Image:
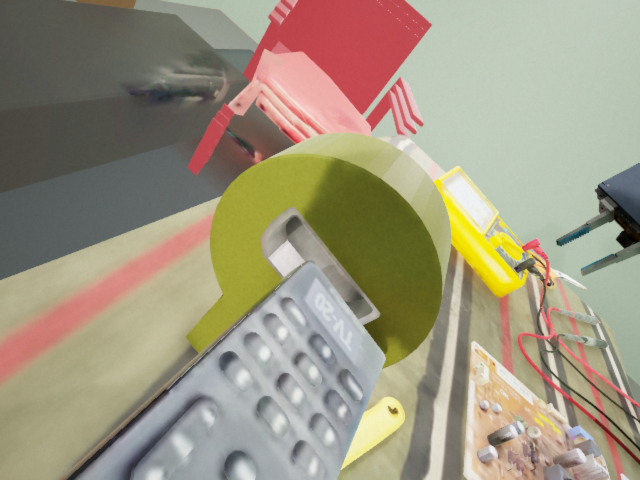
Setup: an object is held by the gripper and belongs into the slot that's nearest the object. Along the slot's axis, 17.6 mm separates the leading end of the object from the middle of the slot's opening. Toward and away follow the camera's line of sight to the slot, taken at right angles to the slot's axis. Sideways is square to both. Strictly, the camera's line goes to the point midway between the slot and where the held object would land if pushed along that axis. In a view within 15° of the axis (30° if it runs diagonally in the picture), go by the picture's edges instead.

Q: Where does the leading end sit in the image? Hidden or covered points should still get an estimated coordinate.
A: [330, 318]
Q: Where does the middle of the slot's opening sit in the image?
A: [314, 276]
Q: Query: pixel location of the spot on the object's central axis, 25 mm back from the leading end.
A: [298, 363]
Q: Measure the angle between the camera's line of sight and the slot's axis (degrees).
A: 37
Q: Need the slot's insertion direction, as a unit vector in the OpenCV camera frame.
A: [0.35, -0.41, 0.84]
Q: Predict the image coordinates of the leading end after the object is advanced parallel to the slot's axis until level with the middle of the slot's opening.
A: [345, 292]
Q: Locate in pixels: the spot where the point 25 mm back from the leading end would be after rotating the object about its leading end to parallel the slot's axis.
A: [301, 367]
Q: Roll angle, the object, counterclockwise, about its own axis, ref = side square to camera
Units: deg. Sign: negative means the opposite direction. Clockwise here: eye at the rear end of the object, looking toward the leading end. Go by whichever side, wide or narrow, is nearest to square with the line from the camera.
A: -21
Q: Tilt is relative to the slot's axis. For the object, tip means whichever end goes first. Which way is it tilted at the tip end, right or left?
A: right
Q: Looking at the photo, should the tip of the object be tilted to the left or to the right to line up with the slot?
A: To the left.
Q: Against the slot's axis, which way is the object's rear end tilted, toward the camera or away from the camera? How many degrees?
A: 1° toward
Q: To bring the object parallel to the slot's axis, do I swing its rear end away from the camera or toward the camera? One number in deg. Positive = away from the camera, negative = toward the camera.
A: 1
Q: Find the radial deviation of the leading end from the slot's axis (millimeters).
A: 13.5
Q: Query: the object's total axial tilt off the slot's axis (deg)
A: 3
